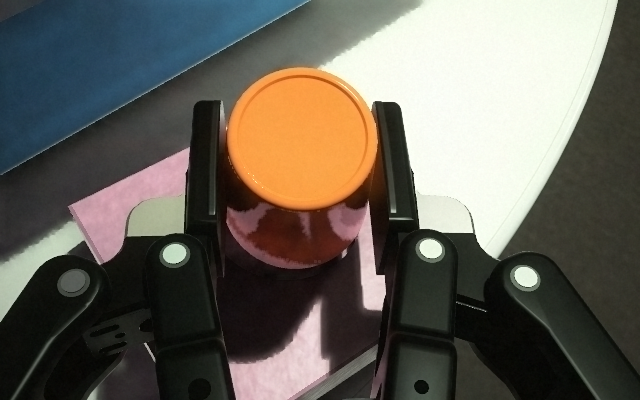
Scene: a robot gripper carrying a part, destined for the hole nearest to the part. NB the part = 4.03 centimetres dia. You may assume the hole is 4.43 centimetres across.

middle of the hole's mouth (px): [285, 208]
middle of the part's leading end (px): [295, 196]
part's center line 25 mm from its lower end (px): [298, 173]
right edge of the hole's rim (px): [362, 215]
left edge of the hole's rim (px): [208, 200]
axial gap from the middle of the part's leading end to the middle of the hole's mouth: 0.0075 m
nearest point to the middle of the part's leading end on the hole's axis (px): [286, 195]

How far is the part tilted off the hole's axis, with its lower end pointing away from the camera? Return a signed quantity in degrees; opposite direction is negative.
16

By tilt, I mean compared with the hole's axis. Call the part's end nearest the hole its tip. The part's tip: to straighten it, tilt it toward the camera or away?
Toward, by 16°.
